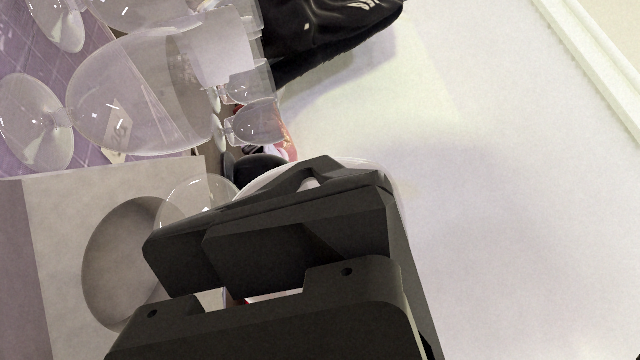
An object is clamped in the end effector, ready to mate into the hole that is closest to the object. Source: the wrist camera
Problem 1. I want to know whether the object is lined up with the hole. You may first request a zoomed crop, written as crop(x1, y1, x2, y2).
crop(30, 50, 340, 360)
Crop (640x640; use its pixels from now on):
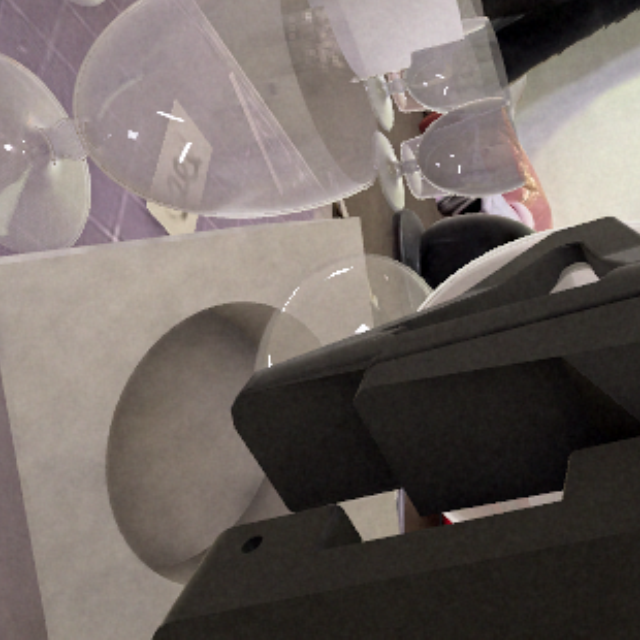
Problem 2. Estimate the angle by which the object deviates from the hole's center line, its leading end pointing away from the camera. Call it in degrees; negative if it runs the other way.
8
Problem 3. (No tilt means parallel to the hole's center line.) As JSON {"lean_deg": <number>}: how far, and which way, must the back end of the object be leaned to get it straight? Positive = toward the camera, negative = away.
{"lean_deg": -8}
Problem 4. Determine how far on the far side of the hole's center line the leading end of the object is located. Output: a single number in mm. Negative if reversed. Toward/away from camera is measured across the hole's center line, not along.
29.9
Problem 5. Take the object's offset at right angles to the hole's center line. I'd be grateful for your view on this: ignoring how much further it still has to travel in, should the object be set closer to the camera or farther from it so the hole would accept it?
closer
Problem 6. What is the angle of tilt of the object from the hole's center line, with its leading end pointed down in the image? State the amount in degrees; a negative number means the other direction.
-2
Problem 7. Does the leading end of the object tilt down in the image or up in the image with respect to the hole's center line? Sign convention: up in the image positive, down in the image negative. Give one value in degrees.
2
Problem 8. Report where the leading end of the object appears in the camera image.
(363, 376)
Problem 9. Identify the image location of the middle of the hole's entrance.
(242, 441)
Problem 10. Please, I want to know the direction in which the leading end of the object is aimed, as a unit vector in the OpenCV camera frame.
[-0.80, 0.01, 0.60]
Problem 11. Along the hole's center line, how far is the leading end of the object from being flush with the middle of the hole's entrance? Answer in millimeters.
8.5 mm
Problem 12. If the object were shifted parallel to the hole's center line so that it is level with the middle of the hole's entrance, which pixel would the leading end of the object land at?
(341, 375)
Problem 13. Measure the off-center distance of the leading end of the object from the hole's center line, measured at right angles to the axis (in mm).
35.2 mm
